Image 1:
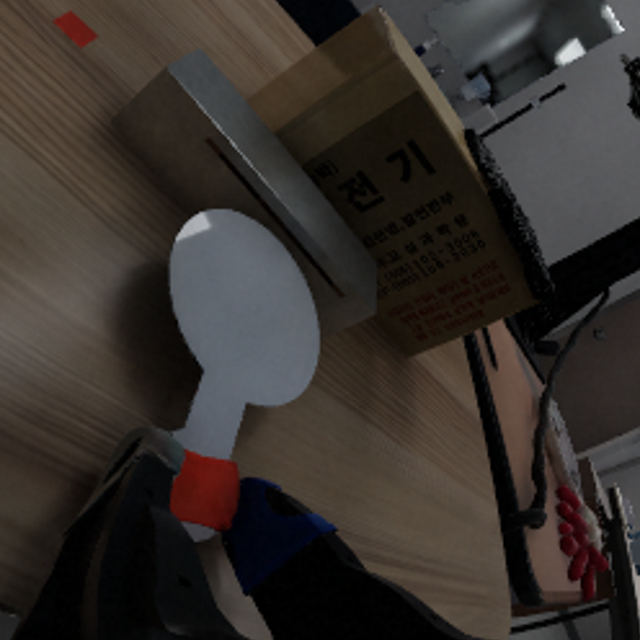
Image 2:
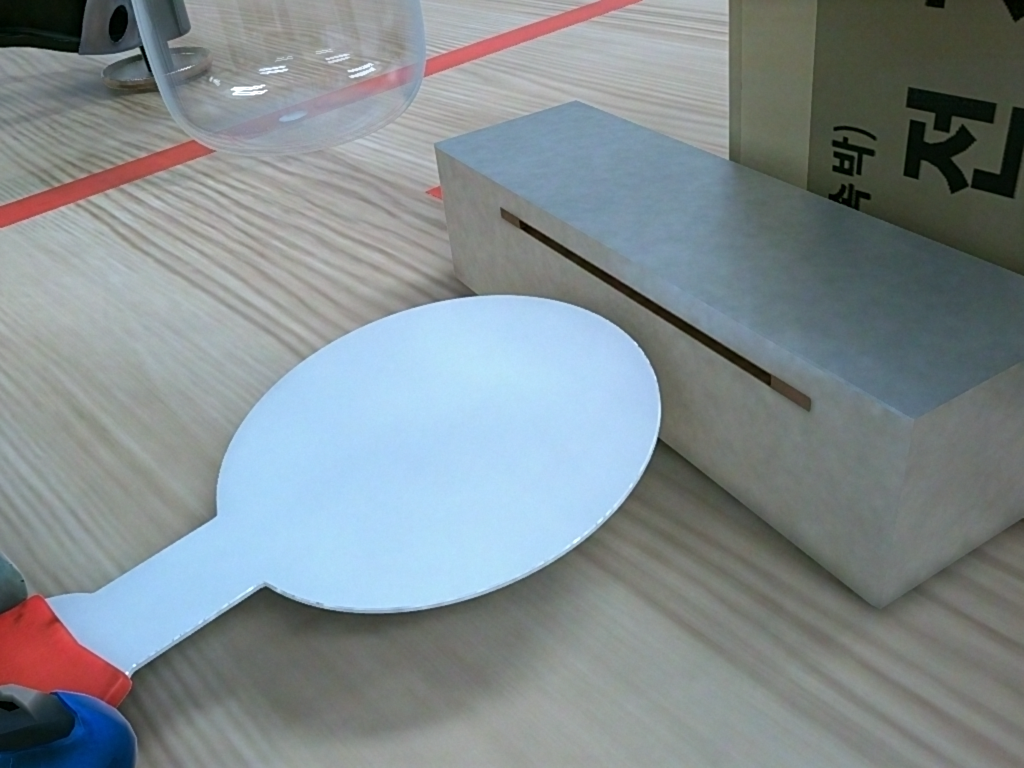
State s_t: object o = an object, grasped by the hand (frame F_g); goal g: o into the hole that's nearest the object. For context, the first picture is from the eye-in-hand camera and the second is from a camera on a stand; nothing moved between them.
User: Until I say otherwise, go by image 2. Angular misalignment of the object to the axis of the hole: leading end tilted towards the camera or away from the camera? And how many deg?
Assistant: 1° away
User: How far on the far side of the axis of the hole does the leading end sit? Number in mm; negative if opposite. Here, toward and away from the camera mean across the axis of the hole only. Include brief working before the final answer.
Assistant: Image 2: leading end at (602, 319), hole at (624, 289)
Image 1: leading end at (275, 237), hole at (279, 222)
Let g be the gap along the axis, d the offset away from image 2's camera, and s the offset downward in image 2
s ≈ 3.4 mm
In image 2 it looks 5.3 mm out along the axis: 0.87 g + 0.5 d - 0.01 s = 5.3
In image 1 it looks 0.4 mm across the axis (right is positive): -1.0 d + 0.03 s = 0.4
Solving: g = 6.3 mm, d = -0.3 mm
=> -0.3
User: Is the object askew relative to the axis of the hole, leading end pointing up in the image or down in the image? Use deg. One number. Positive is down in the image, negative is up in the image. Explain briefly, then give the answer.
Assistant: Leading end at (602, 319)
50 mm back along its center line: (358, 473)
If it were straight, that would be at (335, 429)
The difference has a component of 49.7 px down in the image
At about 6.51 px/mm, that's 49.7 / 6.51 = 7.6 mm
Its back end leans asin(7.6 / 50) = 9° that way, so its leading end points up in the image
=> -9
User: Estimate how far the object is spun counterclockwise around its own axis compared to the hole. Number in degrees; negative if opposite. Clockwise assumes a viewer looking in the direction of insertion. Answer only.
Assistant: 0
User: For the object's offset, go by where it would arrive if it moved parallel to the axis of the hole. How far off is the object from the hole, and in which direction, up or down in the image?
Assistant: 3.4 mm down
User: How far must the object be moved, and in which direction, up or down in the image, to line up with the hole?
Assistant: 3.4 mm up
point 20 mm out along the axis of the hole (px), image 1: (269, 248)
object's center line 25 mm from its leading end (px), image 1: (260, 281)
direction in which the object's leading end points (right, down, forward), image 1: [0.20, -0.66, 0.73]
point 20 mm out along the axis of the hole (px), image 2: (527, 327)
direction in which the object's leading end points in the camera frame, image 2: [0.79, -0.50, 0.36]
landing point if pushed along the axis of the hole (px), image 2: (632, 306)
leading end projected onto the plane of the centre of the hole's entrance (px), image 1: (277, 229)
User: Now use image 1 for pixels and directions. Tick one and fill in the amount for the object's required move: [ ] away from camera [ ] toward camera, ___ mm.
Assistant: Toward camera, 3.4 mm
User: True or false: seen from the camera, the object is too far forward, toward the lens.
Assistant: False
